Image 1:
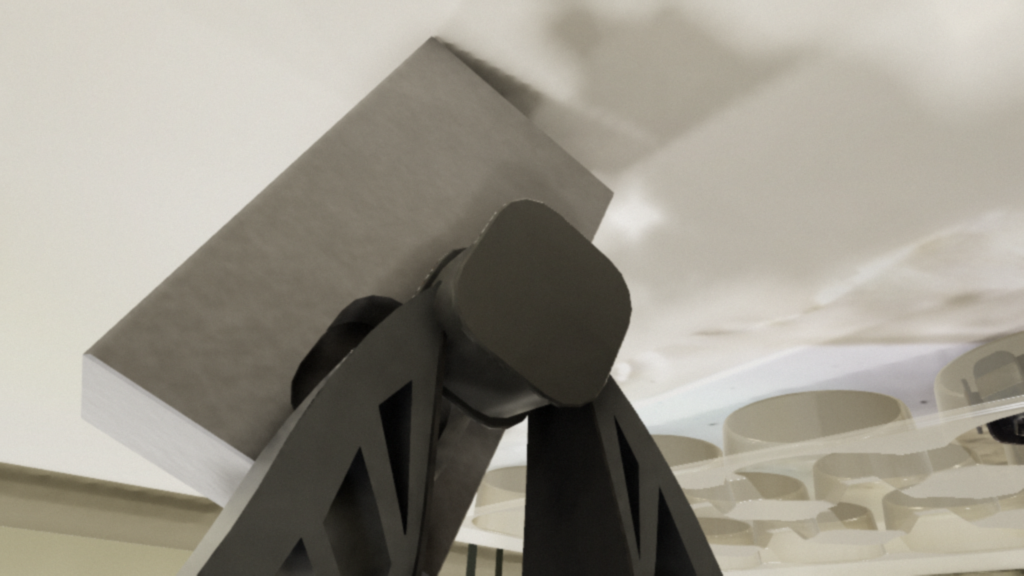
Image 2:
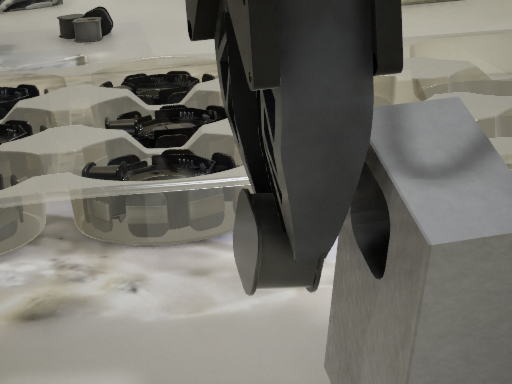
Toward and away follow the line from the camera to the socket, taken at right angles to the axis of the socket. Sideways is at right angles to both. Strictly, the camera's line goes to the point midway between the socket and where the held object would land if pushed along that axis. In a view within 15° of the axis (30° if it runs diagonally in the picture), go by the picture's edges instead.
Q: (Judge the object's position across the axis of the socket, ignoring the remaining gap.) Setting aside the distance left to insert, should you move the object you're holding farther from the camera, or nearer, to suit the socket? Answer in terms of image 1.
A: Nearer

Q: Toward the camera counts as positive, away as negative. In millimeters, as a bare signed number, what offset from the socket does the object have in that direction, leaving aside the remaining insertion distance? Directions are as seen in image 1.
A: -11

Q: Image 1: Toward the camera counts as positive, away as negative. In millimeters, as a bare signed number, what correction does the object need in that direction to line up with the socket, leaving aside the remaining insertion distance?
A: 11

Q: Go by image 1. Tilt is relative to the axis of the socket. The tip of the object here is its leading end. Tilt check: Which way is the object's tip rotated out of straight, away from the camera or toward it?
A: The tip is rotated 3.6° away from the camera.

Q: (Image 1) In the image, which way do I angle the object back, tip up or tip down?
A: Tip down

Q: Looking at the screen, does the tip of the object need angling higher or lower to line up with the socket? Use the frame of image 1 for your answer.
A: Lower
